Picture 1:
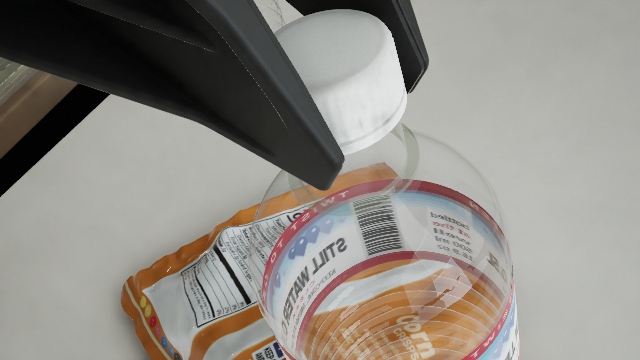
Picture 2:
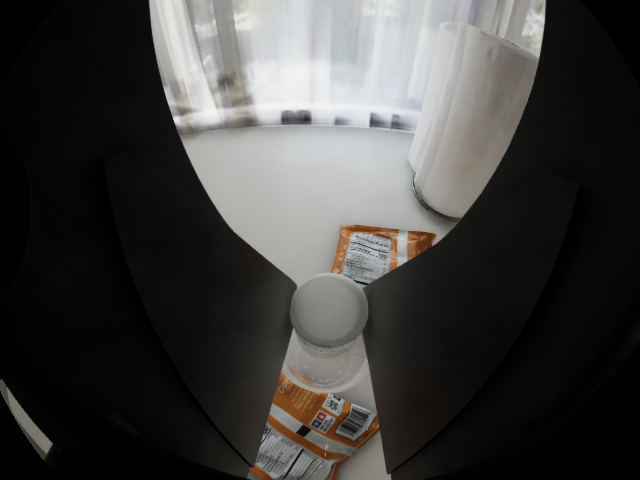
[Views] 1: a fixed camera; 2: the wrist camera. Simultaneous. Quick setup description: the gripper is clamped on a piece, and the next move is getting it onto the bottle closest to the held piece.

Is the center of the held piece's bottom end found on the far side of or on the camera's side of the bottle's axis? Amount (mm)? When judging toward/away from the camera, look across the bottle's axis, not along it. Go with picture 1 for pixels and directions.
camera's side, 0.5 mm
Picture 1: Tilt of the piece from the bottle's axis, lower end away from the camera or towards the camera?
towards
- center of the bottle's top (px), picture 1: (351, 159)
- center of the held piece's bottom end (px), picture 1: (337, 107)
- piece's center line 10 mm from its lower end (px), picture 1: (325, 69)
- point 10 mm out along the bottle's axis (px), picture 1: (341, 126)
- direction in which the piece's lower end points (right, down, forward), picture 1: [0.25, 0.68, 0.69]
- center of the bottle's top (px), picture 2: (327, 327)
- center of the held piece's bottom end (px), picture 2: (328, 317)
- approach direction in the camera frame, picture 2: [0.00, 0.54, 0.84]
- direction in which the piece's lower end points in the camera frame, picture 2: [0.01, 0.52, 0.85]
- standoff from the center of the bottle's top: 15.7 mm
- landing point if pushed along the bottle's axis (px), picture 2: (327, 326)
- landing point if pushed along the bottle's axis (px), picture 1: (353, 160)
